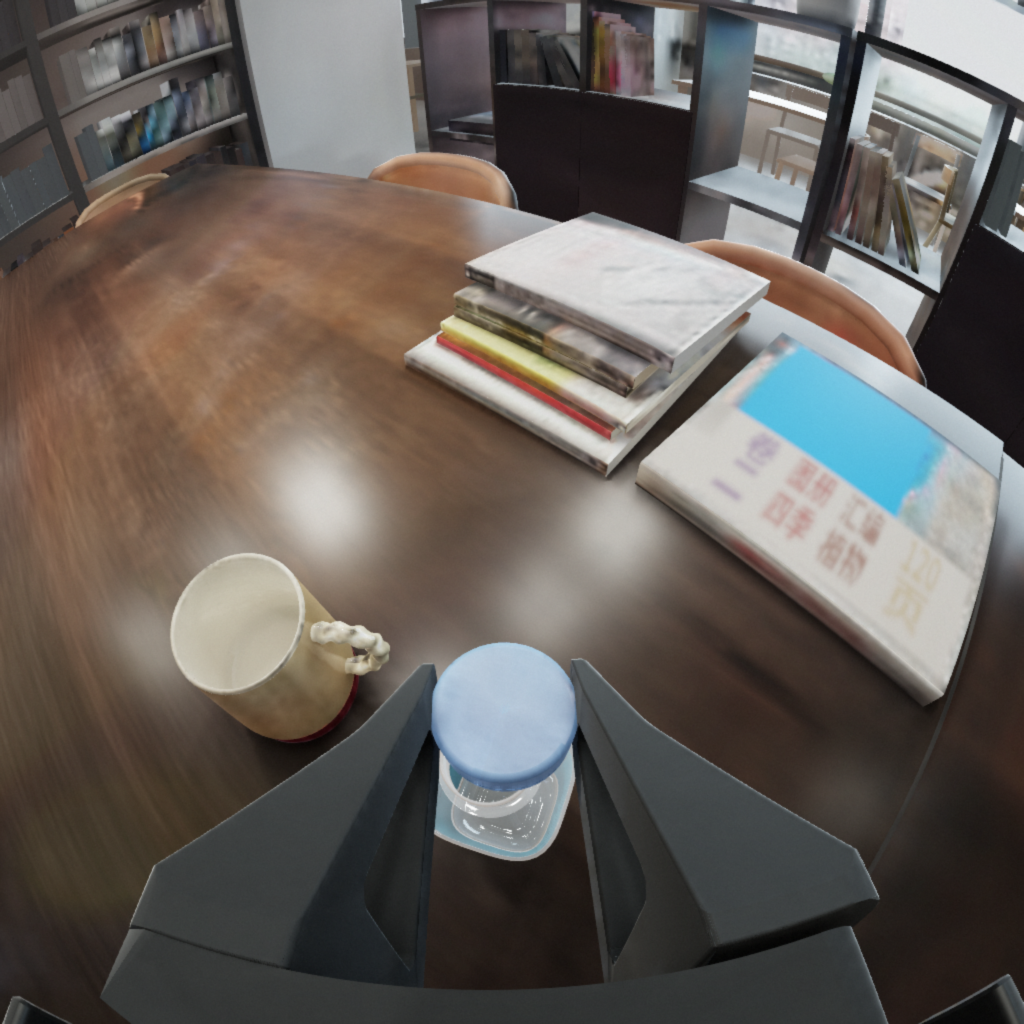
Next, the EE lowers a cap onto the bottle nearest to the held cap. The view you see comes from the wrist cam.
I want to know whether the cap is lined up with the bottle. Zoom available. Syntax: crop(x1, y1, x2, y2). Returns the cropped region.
crop(400, 670, 620, 890)
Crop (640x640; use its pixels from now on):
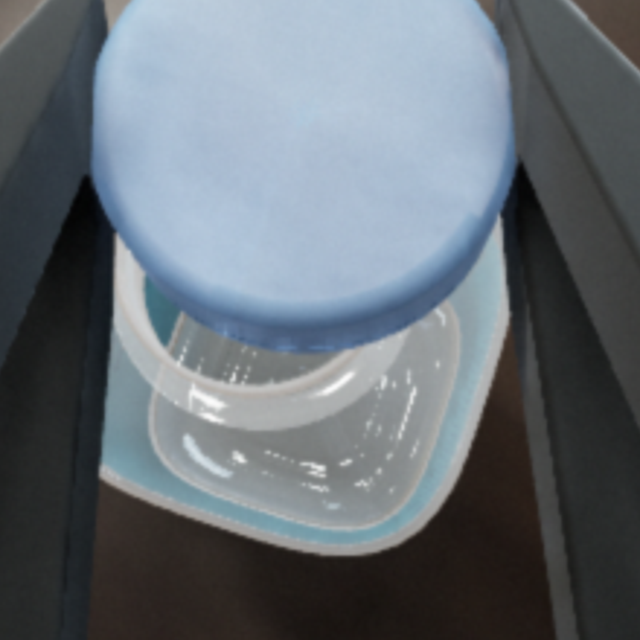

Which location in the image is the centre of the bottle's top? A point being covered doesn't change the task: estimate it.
[251, 255]

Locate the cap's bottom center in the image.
[307, 164]

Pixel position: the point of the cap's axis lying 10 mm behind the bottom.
[303, 133]

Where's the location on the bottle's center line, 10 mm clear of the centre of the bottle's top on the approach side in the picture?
[243, 236]

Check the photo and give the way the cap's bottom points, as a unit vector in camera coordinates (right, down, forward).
[0.01, 0.60, 0.80]

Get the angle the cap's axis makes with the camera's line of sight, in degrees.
13.6

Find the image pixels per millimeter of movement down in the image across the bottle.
10.1

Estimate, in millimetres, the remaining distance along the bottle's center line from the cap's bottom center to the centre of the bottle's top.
Unclear from nearly end-on: probably 16 to 32 mm. A side view would help.

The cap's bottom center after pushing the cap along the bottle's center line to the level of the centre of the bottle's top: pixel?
[317, 227]

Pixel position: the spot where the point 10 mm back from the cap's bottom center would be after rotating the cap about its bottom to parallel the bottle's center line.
[302, 133]

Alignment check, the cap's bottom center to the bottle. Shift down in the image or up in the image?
down

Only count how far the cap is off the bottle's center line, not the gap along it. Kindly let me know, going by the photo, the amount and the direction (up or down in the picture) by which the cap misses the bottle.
Up, 2.8 mm

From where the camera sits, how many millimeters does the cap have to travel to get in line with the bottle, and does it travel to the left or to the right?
6.2 mm, to the left

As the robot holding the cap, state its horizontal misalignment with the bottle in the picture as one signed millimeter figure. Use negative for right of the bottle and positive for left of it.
-6.2 mm

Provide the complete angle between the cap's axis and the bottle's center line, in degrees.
0.7
